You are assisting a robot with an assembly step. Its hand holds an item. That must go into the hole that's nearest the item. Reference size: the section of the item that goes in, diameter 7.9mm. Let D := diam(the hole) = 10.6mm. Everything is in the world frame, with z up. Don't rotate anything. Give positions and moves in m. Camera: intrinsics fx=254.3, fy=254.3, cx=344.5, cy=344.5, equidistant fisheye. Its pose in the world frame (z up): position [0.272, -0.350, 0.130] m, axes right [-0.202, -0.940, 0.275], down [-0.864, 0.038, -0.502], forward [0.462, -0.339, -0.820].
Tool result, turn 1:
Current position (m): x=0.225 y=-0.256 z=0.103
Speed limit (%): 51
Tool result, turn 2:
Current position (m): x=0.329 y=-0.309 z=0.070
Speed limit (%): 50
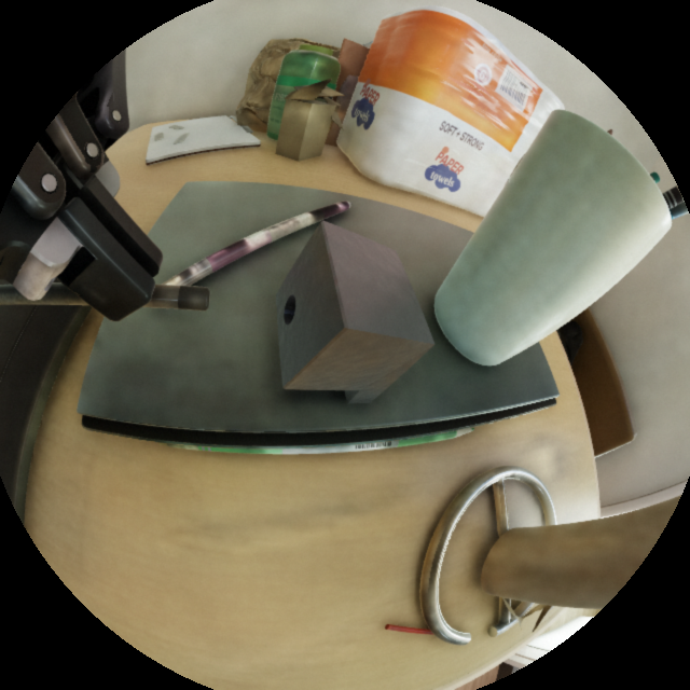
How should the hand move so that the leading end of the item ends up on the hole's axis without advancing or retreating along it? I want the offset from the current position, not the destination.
x=-0.002 y=-0.001 z=0.004
